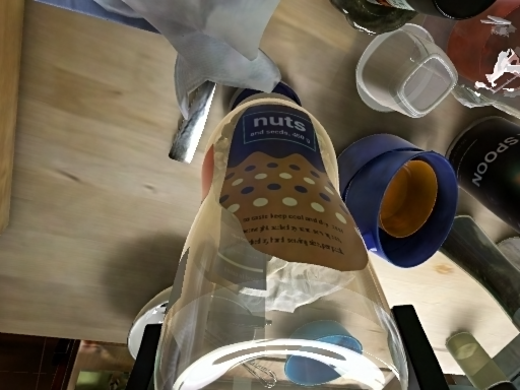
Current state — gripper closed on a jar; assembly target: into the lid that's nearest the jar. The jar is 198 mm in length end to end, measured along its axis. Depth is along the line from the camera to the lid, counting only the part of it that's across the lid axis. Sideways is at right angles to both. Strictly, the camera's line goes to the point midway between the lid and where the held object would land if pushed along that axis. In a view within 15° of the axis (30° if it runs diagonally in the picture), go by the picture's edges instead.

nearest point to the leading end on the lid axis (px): (279, 139)

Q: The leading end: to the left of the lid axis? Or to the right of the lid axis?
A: left

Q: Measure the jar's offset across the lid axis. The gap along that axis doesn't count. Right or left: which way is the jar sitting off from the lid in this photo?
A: left
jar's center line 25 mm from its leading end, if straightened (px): (274, 144)

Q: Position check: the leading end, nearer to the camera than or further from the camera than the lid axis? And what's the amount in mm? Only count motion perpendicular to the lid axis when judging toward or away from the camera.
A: 10.9 mm nearer

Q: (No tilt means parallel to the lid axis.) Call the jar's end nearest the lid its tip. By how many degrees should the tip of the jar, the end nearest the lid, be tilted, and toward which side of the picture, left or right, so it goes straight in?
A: 10.2° to the left

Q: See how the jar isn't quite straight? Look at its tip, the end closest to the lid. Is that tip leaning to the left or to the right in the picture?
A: Right
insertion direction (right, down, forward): [-0.19, -0.52, 0.83]
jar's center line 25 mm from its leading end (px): (268, 145)
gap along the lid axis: 48.1 mm
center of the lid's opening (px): (266, 118)
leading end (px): (267, 131)
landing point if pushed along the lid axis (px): (256, 111)
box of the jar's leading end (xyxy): [227, 91, 307, 166]
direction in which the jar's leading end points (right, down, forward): [0.00, -0.56, 0.83]
